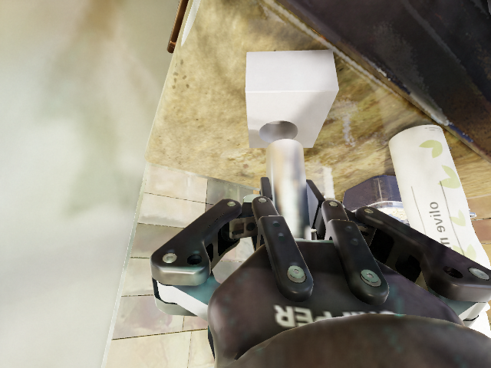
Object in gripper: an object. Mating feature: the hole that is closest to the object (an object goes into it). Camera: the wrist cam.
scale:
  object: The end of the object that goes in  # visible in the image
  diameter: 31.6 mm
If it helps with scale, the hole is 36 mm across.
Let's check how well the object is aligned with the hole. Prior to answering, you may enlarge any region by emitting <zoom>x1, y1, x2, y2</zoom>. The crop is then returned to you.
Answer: <zoom>180, 90, 360, 270</zoom>
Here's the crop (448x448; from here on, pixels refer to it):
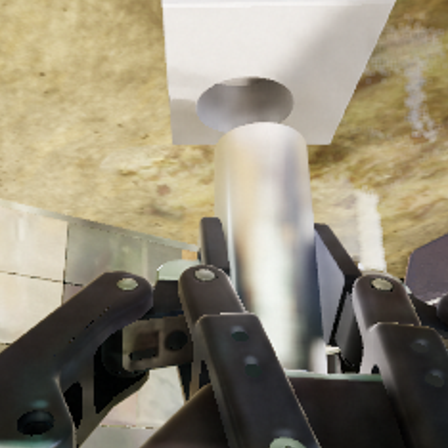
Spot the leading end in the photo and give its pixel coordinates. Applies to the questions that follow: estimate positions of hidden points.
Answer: (259, 149)
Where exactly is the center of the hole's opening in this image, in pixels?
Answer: (244, 107)
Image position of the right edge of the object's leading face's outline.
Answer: (306, 147)
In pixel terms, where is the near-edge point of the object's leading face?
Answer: (259, 121)
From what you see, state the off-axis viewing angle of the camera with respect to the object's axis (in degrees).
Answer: 55
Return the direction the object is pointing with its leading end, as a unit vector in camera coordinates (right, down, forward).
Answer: [0.05, -0.90, 0.44]
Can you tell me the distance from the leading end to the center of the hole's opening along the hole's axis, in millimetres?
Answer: 21.1
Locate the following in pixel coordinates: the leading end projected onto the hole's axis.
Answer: (245, 157)
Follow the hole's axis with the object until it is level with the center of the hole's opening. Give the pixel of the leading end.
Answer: (257, 98)
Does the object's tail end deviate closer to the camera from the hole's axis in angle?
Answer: yes
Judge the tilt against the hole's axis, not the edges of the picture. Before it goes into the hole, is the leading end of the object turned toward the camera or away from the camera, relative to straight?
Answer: away
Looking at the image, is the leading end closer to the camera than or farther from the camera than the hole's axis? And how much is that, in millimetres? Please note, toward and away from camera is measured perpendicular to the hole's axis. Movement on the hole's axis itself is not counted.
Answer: 5.0 mm closer
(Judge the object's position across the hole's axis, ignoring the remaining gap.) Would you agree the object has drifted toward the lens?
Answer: Yes
